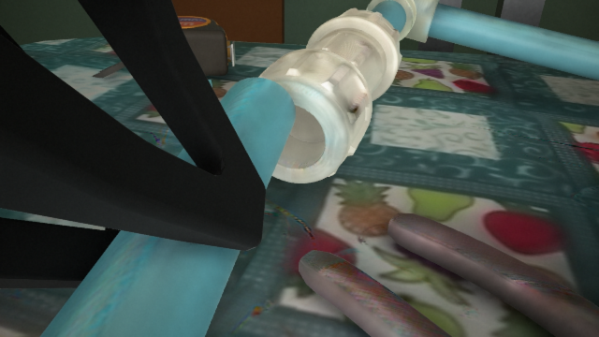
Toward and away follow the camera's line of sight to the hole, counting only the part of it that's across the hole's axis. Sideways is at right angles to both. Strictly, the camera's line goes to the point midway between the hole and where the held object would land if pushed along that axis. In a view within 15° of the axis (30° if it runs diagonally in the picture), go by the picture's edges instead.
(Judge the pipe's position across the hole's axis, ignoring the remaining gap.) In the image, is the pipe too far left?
Yes
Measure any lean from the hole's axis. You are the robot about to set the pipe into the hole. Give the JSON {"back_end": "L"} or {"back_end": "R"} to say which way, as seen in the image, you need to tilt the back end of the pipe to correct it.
{"back_end": "L"}
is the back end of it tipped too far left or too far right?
right
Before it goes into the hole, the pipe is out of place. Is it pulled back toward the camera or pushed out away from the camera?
Pulled back
